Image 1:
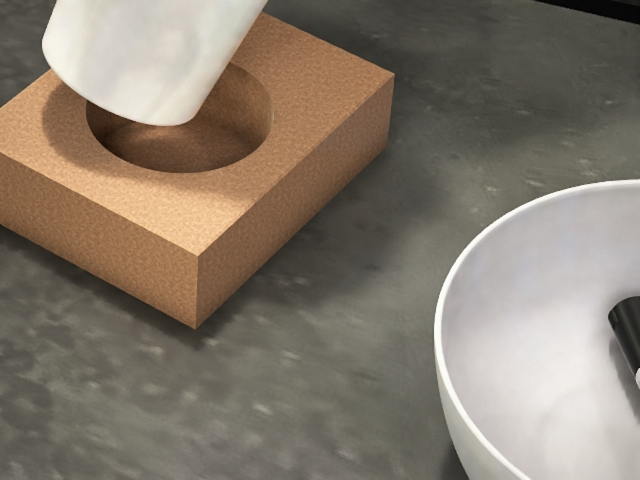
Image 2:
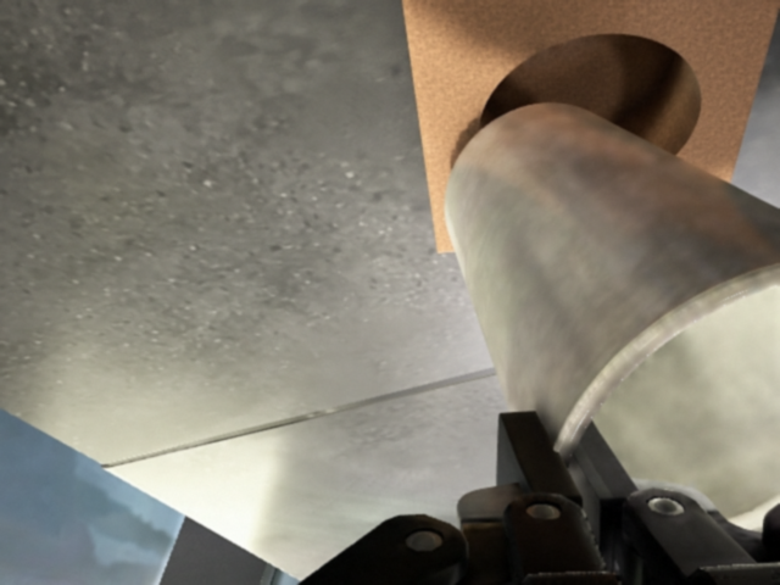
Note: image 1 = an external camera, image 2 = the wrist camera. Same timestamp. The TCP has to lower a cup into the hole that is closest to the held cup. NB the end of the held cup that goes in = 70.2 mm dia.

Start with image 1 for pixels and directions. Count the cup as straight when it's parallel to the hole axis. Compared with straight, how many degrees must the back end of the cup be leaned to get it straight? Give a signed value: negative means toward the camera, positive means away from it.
-13°

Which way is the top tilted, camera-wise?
Away from the camera.

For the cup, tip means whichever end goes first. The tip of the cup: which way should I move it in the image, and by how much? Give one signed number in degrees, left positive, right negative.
-24°

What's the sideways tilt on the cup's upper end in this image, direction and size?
Right, 24°

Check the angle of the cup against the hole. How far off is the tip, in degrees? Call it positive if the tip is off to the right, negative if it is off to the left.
-24°

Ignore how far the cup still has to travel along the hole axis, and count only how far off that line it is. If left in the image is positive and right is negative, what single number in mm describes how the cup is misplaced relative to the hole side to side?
+24 mm
